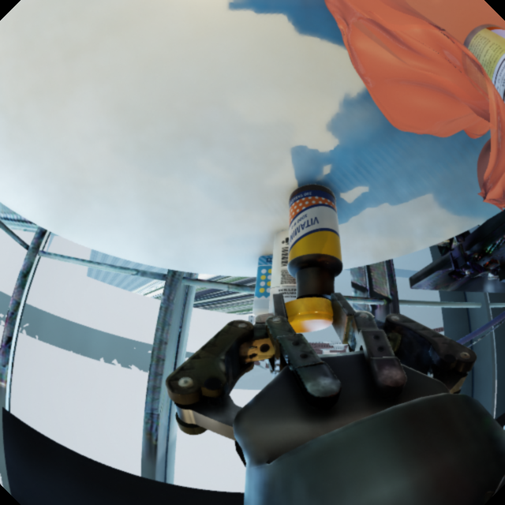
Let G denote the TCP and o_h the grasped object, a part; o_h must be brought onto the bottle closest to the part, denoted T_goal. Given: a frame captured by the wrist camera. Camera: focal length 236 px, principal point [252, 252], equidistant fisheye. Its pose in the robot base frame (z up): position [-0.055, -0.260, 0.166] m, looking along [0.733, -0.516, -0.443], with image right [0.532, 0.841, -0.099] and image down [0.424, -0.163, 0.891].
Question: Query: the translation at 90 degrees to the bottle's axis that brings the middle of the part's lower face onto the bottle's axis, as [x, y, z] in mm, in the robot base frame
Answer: [14.9, 3.1, 0.0]
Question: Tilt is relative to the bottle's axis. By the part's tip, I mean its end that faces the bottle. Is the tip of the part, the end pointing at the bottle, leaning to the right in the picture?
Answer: No
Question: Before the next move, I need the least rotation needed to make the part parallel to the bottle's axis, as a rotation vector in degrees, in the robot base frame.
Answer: [9, 2, 0]
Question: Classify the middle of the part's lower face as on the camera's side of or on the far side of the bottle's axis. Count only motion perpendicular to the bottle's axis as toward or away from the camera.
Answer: camera's side
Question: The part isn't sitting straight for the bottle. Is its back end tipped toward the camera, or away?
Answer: Toward
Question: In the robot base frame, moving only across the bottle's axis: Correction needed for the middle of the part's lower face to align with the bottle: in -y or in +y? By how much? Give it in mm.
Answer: +y, 3.1 mm
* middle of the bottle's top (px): [315, 299]
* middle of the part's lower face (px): [305, 307]
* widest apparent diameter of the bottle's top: 39 px
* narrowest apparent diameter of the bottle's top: 10 px
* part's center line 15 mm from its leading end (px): [307, 326]
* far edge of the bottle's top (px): [314, 304]
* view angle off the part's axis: 71 degrees
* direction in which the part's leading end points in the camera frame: [-0.01, -0.84, 0.54]
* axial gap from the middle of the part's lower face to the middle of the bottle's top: 9.6 mm
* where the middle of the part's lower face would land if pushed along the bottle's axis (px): [305, 295]
